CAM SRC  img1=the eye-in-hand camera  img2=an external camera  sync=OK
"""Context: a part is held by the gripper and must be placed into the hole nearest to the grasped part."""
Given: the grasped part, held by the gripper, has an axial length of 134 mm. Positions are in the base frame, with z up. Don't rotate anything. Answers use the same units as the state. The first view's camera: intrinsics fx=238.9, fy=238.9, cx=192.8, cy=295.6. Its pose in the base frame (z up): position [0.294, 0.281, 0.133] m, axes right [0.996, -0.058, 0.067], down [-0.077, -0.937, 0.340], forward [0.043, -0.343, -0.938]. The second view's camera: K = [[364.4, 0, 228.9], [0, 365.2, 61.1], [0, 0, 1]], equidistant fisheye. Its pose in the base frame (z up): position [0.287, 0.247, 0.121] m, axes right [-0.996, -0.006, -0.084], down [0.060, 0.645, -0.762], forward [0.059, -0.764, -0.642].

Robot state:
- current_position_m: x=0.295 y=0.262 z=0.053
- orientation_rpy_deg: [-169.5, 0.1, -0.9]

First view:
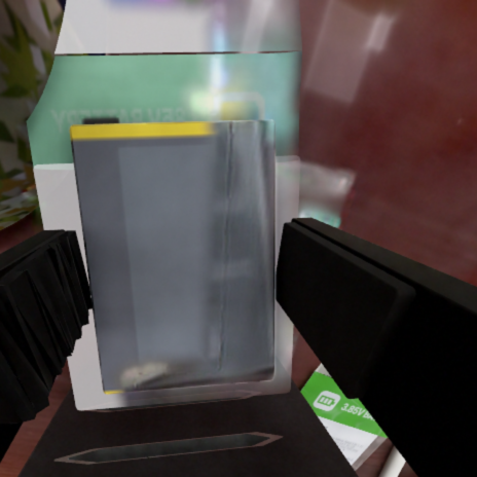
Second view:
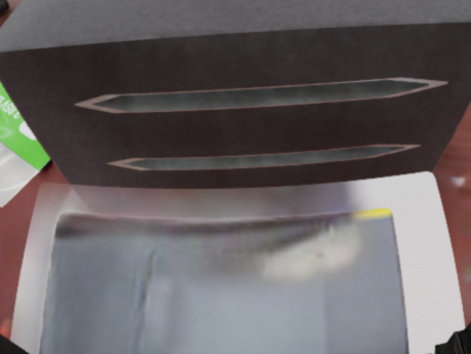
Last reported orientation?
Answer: [-169.5, 0.1, -0.9]

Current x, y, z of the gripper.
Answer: x=0.295 y=0.262 z=0.053

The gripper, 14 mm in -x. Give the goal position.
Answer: x=0.281 y=0.262 z=0.053

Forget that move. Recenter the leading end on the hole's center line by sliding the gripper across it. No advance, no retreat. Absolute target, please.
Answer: x=0.287 y=0.262 z=0.053
